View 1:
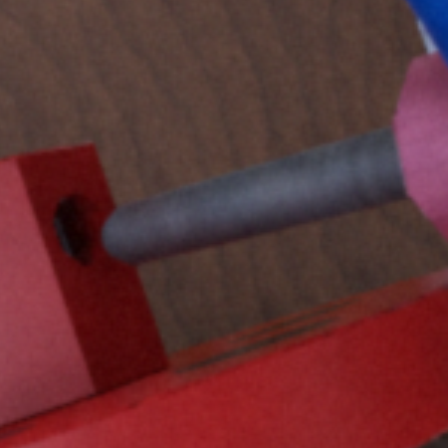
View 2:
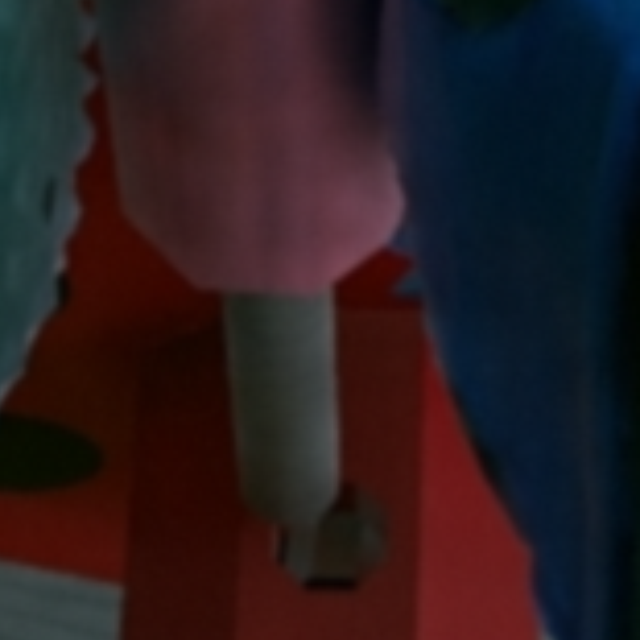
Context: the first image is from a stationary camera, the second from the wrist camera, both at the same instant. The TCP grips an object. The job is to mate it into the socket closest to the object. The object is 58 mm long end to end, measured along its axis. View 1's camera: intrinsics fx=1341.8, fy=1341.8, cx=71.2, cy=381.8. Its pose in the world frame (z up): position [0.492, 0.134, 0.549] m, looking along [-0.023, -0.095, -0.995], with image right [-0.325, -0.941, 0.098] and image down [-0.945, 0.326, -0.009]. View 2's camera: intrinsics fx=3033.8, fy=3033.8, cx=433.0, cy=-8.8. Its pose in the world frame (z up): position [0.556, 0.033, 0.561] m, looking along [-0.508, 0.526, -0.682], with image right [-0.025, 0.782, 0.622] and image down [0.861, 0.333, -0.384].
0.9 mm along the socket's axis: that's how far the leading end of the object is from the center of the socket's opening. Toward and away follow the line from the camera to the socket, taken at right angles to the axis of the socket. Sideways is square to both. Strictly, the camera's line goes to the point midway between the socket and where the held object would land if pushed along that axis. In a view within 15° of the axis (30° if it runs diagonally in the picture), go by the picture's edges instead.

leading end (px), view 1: (113, 239)
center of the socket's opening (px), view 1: (82, 229)
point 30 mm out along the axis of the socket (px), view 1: (387, 94)
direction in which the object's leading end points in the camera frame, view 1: [-0.69, 0.11, 0.72]
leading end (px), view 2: (290, 499)
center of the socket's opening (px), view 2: (330, 534)
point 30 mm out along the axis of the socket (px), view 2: (327, 285)
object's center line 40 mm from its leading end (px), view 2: (260, 48)
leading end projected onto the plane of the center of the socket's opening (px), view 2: (290, 505)
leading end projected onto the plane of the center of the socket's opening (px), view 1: (106, 242)
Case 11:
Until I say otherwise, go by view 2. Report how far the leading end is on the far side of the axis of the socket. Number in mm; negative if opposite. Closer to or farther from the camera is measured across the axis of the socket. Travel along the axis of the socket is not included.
1.6
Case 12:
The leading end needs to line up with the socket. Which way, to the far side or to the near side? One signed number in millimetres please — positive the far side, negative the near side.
-1.6
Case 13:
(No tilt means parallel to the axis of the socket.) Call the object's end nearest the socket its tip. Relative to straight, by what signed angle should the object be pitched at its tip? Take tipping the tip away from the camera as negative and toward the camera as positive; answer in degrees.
-6°
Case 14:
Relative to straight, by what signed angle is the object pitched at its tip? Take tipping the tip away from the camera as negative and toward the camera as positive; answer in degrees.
+6°
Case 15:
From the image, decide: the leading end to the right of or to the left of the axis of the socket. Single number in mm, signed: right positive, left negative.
-2.0
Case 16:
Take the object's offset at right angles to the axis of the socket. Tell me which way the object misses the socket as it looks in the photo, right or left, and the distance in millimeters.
Left, 2.0 millimeters
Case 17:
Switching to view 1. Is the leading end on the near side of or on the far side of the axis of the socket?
far side
